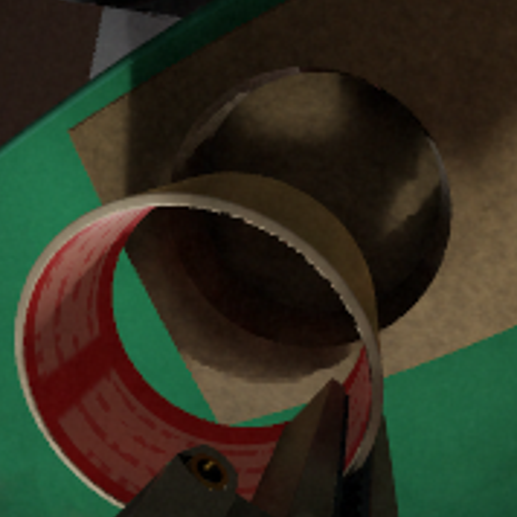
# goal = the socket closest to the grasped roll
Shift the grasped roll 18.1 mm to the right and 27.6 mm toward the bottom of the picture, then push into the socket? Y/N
No. That move goes the wrong way. Swing the grasped roll's rear end 3° to the left and 4° toward the bottom of the picture, pivoting on its leading end. Shift the grasped roll 18.1 mm to the right and 27.6 mm toward the top of the picture. Then guide it straight in.
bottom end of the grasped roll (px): (233, 313)
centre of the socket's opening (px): (304, 215)
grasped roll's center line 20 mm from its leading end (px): (215, 339)
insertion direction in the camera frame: [0.26, -0.18, 0.95]
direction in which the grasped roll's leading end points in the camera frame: [0.20, -0.12, 0.97]
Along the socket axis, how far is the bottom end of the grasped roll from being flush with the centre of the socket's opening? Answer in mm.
Can't tell exactly from this far: probably 0 to 14 mm. A closer look would help.
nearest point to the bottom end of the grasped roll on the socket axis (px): (298, 224)
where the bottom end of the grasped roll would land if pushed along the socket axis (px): (243, 299)
